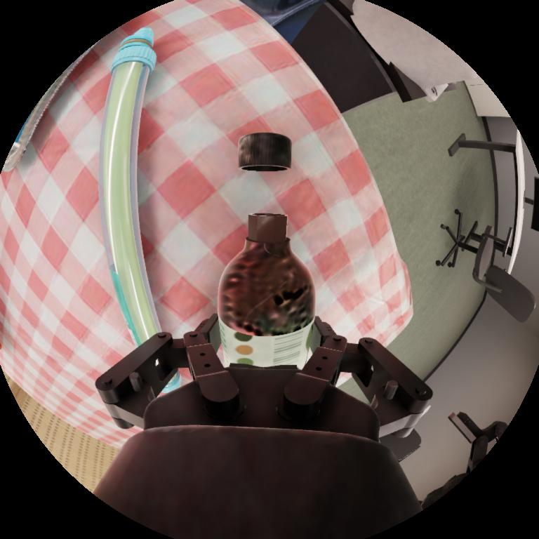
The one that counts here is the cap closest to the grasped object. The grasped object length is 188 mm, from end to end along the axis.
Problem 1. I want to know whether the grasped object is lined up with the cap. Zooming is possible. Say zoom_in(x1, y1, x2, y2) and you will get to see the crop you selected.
zoom_in(130, 110, 390, 370)
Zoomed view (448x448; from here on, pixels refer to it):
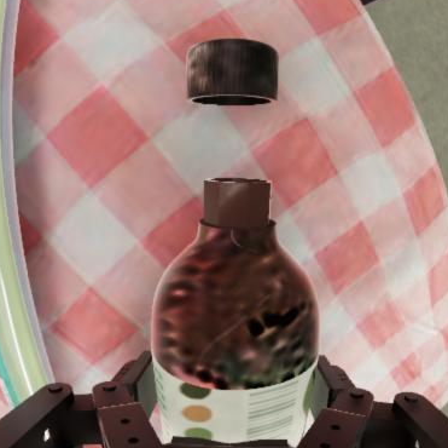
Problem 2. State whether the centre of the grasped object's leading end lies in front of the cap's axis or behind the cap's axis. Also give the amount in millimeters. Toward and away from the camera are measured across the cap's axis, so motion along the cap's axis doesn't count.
Unclear from this view: probably between 5.0 mm in front and 9.0 mm behind. A closer look or another angle would help.
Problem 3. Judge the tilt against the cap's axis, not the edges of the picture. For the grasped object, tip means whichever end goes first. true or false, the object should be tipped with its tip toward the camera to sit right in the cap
true
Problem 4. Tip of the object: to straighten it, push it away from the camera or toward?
Toward
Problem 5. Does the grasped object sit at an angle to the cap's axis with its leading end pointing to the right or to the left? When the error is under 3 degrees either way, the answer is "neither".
neither
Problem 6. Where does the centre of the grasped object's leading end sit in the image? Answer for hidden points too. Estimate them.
(238, 179)
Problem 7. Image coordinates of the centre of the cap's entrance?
(231, 100)
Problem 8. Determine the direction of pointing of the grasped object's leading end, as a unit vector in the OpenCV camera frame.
[0.03, -0.94, -0.34]
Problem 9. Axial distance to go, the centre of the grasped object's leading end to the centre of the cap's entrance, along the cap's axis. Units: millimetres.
26.1 mm
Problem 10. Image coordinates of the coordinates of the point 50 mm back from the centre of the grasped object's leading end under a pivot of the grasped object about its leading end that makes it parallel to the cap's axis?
(236, 313)
